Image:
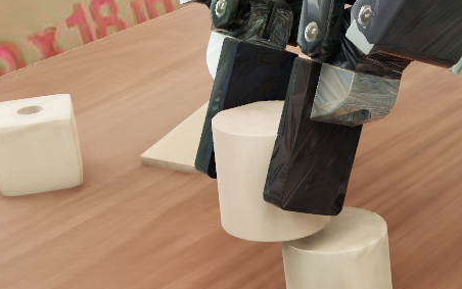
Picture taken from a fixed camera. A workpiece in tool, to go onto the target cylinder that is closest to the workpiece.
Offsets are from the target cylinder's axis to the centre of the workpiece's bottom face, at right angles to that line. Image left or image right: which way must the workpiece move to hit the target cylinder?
Image right
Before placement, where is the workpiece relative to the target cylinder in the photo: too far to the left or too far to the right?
It's too far to the left.
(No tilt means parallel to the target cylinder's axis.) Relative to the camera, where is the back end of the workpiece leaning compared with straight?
Away from the camera
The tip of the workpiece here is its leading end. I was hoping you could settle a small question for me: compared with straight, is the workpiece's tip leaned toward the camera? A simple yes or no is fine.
Yes
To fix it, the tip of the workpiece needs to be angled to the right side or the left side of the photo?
It needs to be angled to the right side.
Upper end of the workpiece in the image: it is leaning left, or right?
right
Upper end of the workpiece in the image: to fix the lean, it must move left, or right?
left
